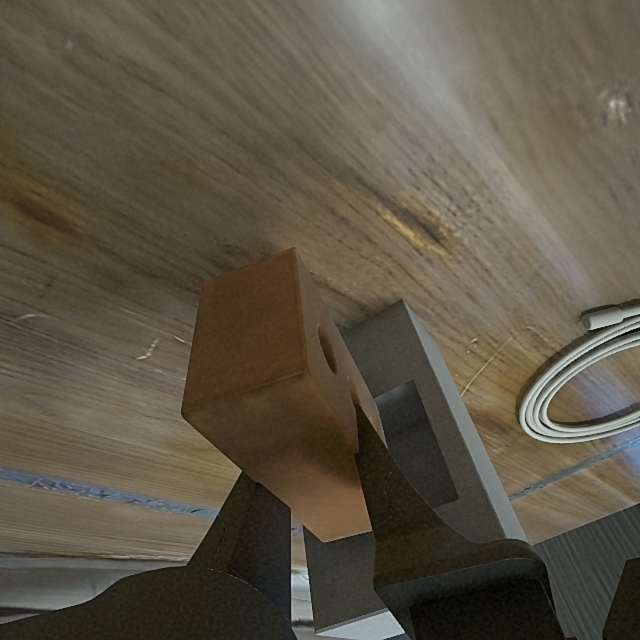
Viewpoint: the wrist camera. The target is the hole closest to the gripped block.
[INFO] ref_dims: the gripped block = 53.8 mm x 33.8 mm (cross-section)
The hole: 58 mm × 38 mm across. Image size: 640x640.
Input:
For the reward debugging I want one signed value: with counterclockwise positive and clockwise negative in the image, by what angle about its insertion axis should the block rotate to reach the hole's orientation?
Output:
2°
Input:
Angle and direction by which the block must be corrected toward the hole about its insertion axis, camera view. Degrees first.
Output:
2° counterclockwise
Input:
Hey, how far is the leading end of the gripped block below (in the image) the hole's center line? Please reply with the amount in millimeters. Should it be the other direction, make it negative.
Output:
18
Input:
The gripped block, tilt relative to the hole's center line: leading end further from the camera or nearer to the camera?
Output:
further
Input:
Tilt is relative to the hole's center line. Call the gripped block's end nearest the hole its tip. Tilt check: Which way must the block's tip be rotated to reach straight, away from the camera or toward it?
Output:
The tip must be rotated 6° toward the camera.
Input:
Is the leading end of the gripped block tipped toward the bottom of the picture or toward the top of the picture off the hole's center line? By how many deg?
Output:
11° down
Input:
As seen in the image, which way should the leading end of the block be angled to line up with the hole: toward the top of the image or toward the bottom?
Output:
top
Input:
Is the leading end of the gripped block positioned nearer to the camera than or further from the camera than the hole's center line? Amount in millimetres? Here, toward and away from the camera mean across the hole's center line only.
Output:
7 mm further
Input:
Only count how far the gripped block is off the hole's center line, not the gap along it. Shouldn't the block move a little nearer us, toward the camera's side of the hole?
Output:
Yes
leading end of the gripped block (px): [353, 469]
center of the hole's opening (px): [395, 449]
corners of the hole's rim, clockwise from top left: [346, 412], [413, 378], [459, 498], [373, 531]
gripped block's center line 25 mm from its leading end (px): [333, 442]
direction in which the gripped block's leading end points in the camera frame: [0.36, 0.66, 0.66]
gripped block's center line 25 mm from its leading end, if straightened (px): [321, 449]
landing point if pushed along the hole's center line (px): [362, 475]
